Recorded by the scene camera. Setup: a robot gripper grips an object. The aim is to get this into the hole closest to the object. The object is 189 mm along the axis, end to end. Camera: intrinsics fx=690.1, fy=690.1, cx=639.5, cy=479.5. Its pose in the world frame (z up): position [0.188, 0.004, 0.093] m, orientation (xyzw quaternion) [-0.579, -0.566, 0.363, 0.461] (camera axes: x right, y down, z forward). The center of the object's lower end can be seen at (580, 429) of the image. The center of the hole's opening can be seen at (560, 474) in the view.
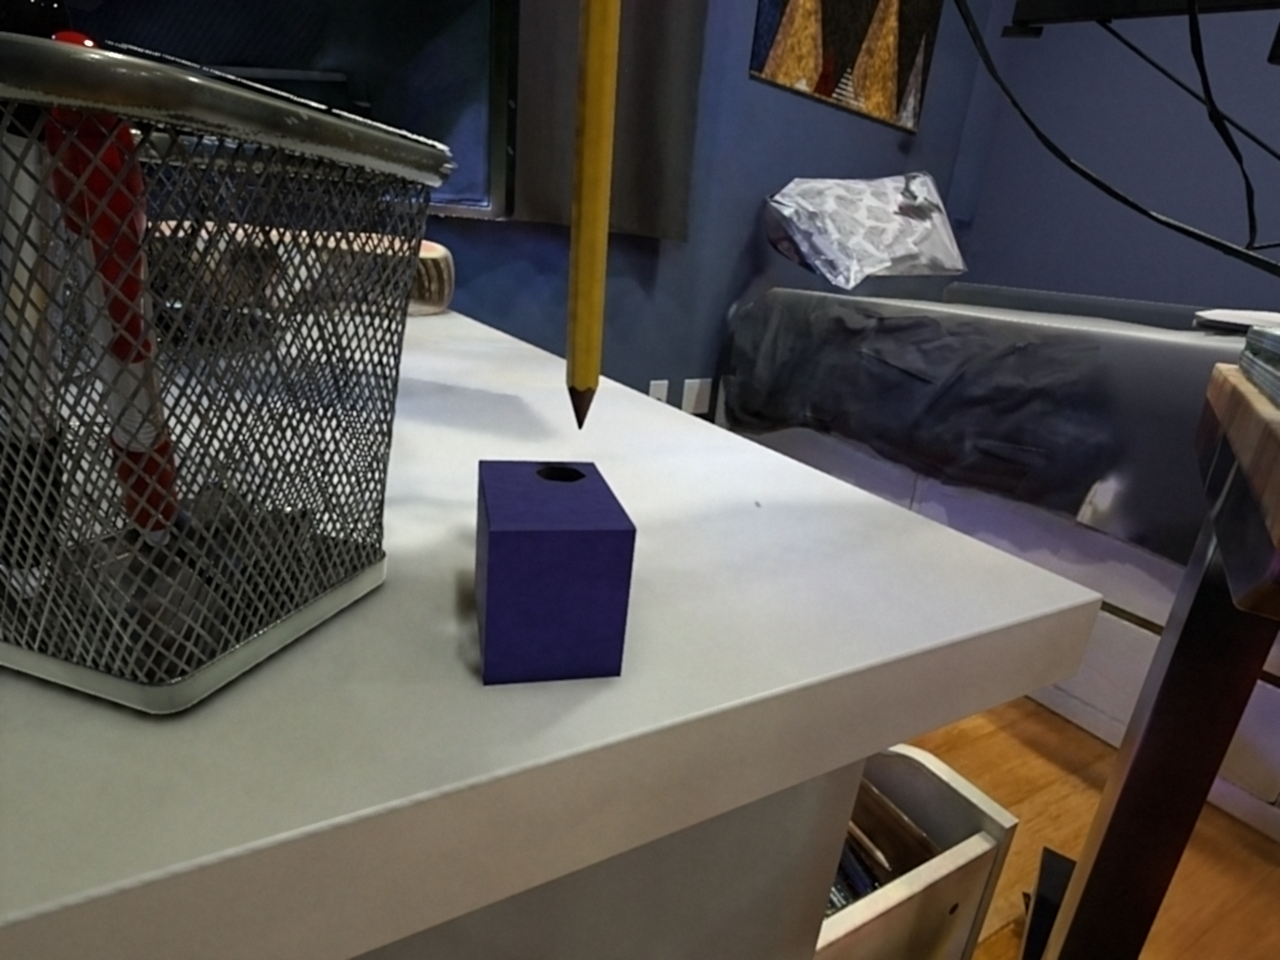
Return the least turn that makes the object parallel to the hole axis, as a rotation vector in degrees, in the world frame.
[-2, -2, 0]
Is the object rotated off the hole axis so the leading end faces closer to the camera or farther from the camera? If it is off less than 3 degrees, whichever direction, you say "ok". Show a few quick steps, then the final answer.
If it were straight, the object would be seen about 76° from end-on
It's seen about 74° from end-on
Its upper end leans 76 - 74 = 2° closer to the camera, so its leading end points farther from the camera
Answer: ok
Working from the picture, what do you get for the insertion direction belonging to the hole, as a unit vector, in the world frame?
[0.00, 0.00, -1.00]
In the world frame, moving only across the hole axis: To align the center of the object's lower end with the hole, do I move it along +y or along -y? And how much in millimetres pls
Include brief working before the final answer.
Move right ≈ -4.0 mm, along [0.02, 1.00, 0.00]
Move farther from the camera ≈ 0.3 mm, along [-1.00, 0.02, 0.00]
y: -4.0 × 1.0 + 0.3 × 0.02 = -4.0 mm
Answer: -y, 4.0 mm
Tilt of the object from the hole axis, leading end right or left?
Right
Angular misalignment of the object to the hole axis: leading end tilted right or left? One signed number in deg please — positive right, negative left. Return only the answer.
2
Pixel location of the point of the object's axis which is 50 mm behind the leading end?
(590, 217)
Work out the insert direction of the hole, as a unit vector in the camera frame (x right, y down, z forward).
[-0.10, 0.95, 0.31]
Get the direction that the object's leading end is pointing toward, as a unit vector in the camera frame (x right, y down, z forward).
[-0.08, 0.94, 0.34]
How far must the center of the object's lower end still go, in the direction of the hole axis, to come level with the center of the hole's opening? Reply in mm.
12.1 mm
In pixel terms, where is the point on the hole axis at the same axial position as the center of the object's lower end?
(564, 428)
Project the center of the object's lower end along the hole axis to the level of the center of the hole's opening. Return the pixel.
(576, 475)
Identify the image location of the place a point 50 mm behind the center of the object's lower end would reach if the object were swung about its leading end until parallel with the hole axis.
(596, 218)
